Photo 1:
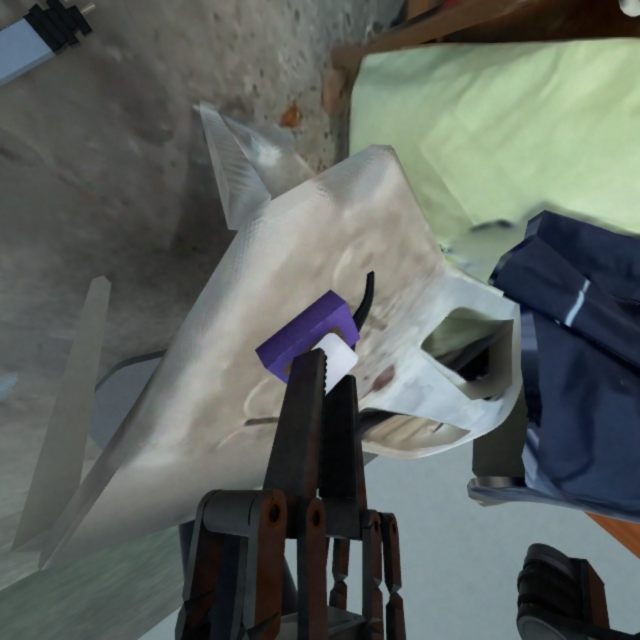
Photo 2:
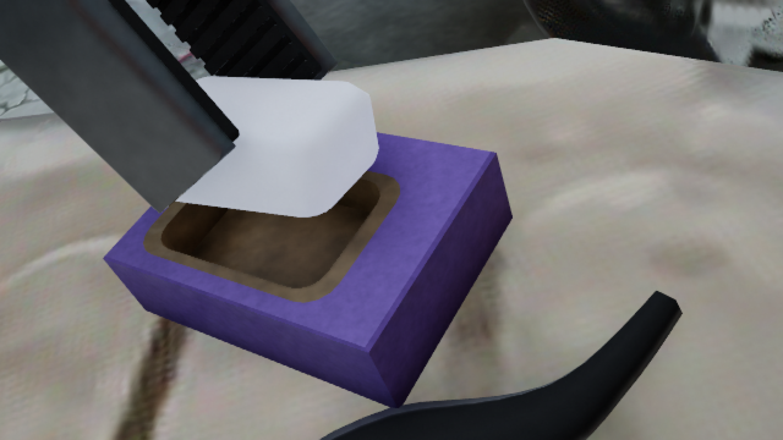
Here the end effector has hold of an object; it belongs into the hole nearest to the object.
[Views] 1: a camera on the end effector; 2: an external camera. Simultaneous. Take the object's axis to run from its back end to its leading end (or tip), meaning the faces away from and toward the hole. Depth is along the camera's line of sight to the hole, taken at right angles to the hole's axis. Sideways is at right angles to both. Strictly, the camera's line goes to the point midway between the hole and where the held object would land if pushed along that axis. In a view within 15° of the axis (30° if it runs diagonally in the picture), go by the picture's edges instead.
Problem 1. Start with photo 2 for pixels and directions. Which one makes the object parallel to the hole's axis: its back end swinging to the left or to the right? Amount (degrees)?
13° left

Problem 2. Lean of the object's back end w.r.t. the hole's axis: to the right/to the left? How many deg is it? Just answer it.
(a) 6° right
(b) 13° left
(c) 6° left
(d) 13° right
d

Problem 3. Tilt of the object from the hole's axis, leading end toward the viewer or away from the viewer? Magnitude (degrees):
10° toward

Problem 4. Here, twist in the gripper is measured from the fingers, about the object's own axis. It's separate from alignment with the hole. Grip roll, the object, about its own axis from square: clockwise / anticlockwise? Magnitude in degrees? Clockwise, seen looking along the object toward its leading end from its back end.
1° clockwise

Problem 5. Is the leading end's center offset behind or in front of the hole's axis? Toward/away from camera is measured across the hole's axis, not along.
behind

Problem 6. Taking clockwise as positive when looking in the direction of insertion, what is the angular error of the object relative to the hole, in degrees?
-9°
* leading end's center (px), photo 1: (319,360)
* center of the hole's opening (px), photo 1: (317,356)
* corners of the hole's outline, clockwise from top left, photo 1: (286,368), (334,328), (344,347), (302,382)
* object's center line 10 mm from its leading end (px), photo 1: (326,368)
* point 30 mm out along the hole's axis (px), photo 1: (343,388)
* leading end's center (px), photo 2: (265,179)
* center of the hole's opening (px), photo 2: (267,214)
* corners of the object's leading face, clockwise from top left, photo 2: (144,202), (221,142), (385,156), (321,225)
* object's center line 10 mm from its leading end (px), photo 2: (253,131)
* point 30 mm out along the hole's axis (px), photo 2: (196,90)
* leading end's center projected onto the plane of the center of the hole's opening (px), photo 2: (277,200)
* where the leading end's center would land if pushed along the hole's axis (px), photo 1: (315,354)
